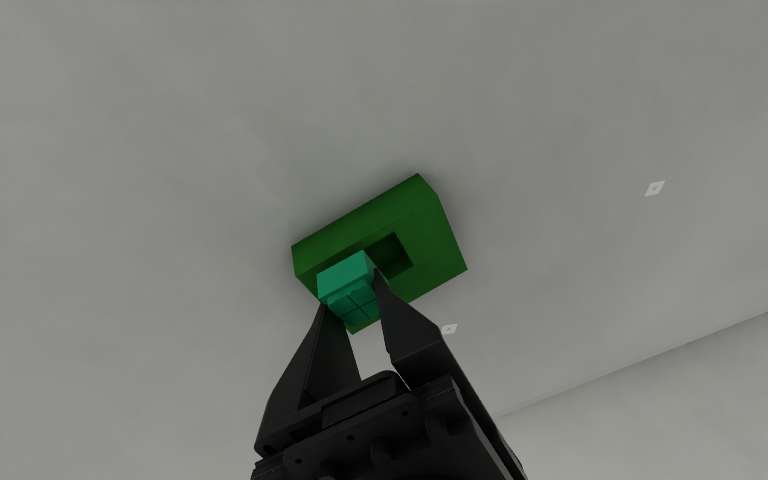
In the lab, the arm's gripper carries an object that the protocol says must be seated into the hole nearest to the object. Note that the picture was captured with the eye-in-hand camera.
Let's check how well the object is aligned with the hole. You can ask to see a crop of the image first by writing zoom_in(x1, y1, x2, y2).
zoom_in(220, 180, 470, 430)
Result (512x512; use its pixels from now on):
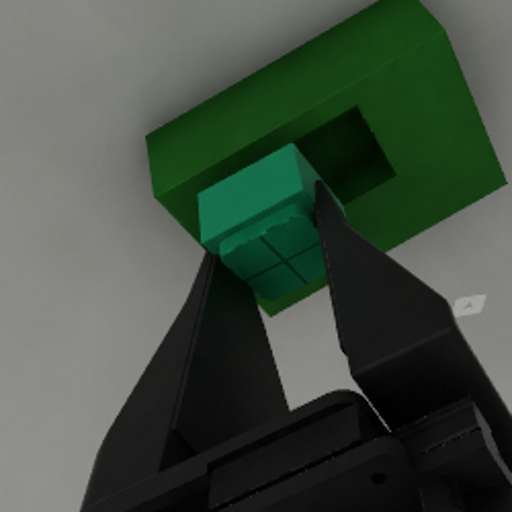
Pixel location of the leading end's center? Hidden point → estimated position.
(272, 199)
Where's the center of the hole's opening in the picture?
(330, 168)
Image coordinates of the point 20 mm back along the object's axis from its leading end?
(282, 250)
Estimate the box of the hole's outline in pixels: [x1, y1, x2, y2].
[257, 104, 396, 226]
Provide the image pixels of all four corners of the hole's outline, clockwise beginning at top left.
(257, 161), (356, 104), (396, 175), (306, 226)
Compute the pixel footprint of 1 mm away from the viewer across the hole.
2.3
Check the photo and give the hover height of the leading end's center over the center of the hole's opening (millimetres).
11.1 mm
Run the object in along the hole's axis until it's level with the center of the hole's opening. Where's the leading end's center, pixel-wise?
(264, 176)
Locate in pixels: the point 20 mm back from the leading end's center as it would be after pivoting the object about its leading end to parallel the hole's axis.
(288, 246)
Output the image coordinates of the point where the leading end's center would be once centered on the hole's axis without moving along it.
(340, 191)
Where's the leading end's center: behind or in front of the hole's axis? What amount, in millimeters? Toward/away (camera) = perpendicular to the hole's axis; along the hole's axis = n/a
In front, 7.6 mm
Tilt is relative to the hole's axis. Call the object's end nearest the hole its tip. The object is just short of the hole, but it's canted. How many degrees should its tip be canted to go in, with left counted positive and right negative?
+6°
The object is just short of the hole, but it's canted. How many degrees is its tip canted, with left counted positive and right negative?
-6°
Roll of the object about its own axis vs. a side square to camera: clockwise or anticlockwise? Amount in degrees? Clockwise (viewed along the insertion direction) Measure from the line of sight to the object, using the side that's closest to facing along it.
Anticlockwise, 23°
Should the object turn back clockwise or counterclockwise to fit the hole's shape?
clockwise
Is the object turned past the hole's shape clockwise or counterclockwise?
counterclockwise
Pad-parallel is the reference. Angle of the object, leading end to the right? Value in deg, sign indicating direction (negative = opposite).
0
